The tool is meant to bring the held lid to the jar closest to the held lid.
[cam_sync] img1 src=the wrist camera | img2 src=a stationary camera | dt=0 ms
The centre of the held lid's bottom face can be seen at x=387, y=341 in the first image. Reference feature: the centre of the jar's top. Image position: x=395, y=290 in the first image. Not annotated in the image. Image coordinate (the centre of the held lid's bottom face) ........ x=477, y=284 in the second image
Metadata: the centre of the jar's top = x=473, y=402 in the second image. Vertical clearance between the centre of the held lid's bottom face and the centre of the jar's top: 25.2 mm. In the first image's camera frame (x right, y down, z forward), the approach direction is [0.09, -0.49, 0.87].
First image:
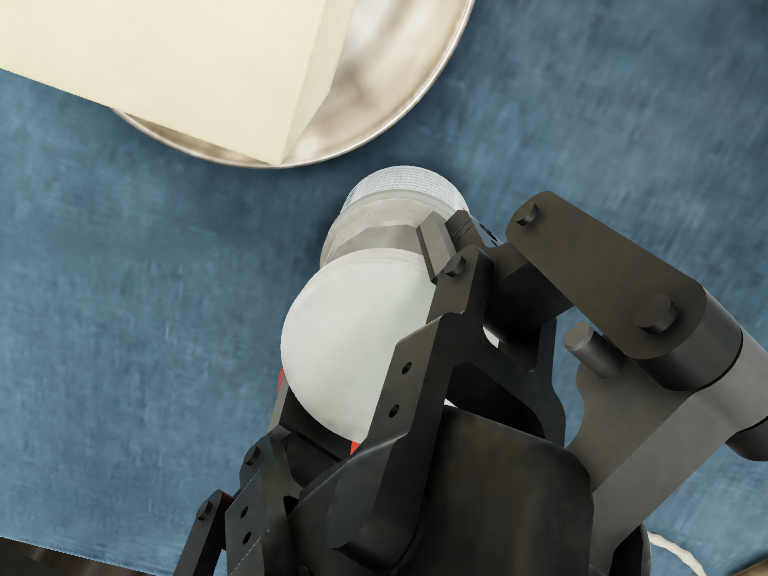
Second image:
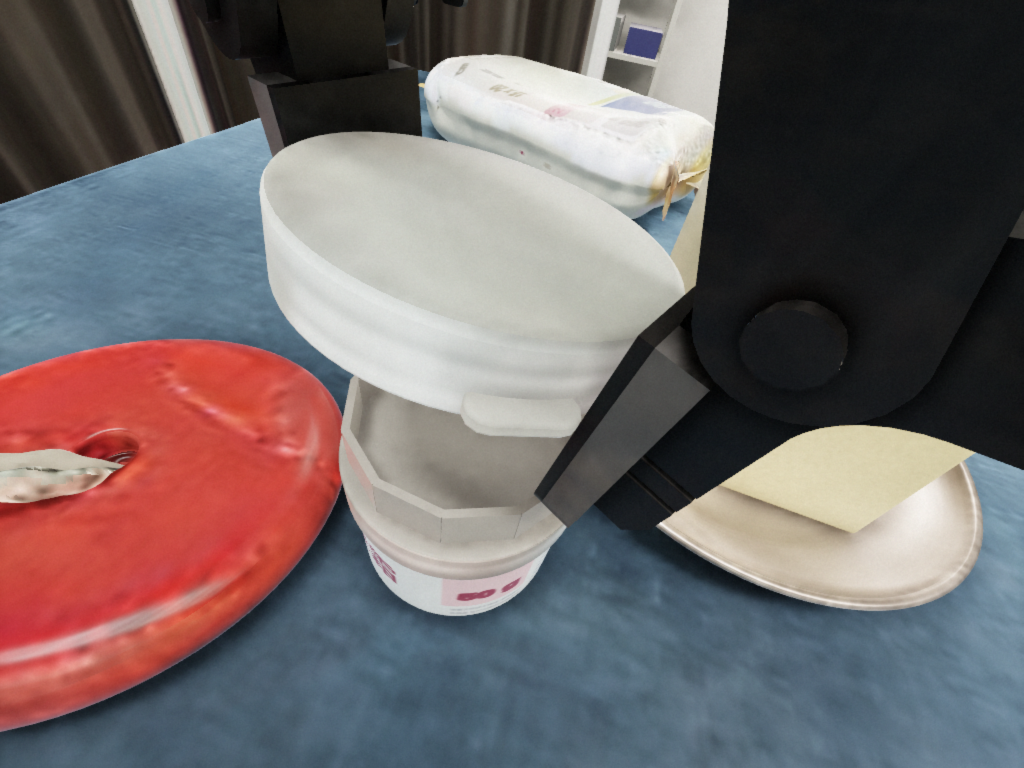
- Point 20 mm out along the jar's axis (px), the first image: x=389, y=327
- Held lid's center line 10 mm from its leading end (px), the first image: x=381, y=359
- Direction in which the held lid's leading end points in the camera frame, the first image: [0.15, -0.35, 0.92]
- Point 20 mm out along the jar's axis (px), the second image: x=482, y=315
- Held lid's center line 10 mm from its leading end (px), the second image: x=495, y=217
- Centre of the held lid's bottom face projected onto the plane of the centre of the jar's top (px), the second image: x=466, y=400
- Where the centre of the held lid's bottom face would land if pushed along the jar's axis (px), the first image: x=394, y=294

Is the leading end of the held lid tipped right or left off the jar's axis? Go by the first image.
Right

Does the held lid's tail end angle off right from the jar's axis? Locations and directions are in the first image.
No

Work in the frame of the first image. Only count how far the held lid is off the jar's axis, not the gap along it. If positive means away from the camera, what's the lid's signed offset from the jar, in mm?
+1 mm

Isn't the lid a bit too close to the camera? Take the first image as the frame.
No

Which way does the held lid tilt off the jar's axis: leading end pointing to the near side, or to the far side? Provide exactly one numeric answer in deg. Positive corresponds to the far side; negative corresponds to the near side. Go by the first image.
8

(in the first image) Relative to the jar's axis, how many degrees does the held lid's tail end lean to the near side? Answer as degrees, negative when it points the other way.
8
